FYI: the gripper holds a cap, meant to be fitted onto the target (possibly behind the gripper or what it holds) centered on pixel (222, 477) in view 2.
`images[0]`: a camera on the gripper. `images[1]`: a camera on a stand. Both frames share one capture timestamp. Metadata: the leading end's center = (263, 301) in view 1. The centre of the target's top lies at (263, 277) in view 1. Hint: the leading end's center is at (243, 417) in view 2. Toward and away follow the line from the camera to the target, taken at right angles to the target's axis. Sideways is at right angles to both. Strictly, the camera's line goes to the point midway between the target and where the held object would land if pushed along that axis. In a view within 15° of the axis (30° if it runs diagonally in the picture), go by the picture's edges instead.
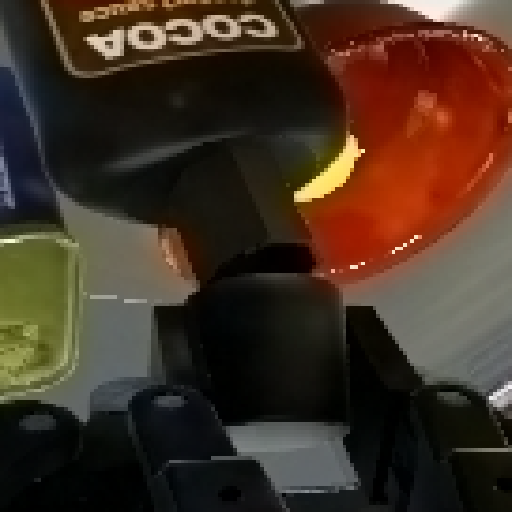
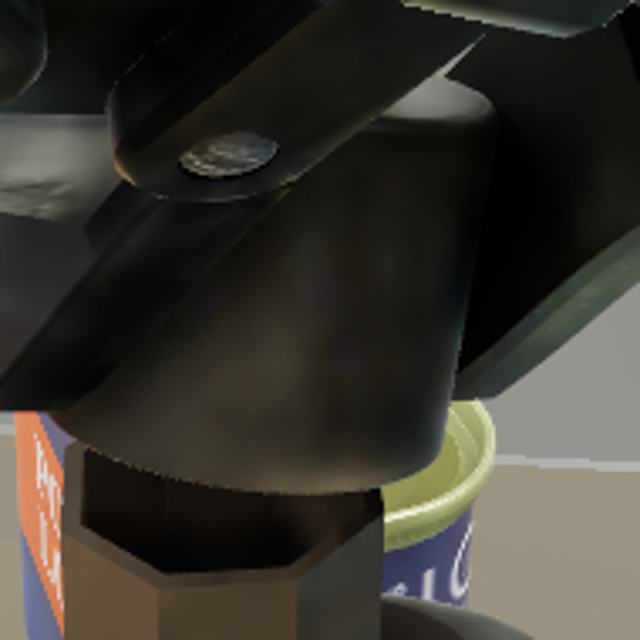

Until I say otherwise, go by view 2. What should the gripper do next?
Tilt the cap's back end 9° left and 17° to the near side, pivoting on its leading end. Move the cap 1.6 mm left. Then push it straight on.
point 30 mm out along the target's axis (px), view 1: (318, 414)
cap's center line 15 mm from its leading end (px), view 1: (267, 377)
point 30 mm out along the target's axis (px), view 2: (219, 124)
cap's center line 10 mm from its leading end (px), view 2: (264, 288)
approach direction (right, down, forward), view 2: [-0.06, 0.90, 0.42]
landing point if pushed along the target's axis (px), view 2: (243, 471)
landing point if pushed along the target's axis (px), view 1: (255, 279)
